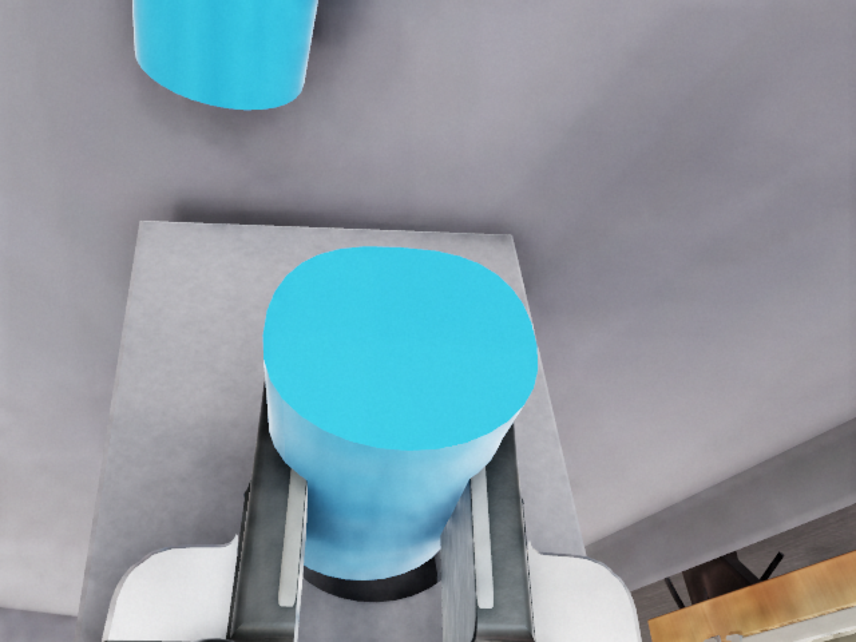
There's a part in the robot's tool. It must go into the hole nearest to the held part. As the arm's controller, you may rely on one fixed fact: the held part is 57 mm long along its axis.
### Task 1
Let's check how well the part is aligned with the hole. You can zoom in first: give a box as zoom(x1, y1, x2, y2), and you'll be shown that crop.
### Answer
zoom(30, 122, 550, 642)
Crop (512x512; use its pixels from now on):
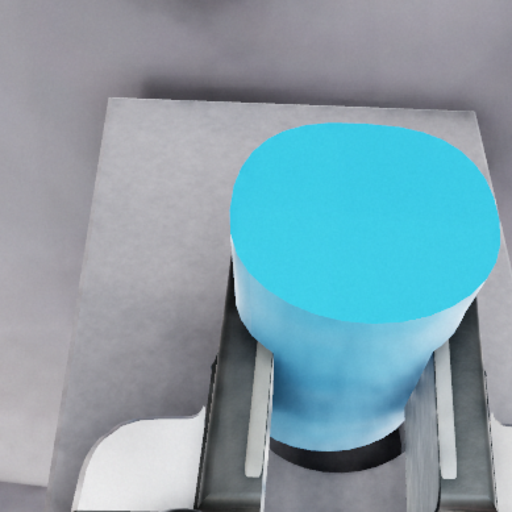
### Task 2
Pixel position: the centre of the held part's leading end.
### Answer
(329, 377)
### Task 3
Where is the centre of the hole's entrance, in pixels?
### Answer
(340, 401)
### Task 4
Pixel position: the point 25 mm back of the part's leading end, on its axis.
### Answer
(346, 326)
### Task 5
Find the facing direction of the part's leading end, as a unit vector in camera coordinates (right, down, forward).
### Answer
[-0.17, 0.50, 0.85]
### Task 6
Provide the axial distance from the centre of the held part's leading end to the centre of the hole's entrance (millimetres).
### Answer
8 mm
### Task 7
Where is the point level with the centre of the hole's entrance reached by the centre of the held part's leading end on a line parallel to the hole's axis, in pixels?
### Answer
(324, 394)
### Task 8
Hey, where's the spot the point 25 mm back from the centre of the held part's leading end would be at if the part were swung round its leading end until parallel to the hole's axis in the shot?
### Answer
(347, 309)
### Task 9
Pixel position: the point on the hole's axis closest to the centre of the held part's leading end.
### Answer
(345, 384)
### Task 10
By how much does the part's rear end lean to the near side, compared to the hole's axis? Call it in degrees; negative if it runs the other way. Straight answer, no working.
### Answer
6
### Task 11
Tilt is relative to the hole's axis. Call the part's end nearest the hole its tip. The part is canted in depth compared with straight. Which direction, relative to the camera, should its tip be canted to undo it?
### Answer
Toward the camera
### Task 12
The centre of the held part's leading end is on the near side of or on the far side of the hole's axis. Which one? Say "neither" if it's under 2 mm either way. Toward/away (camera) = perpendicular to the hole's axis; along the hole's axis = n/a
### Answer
neither
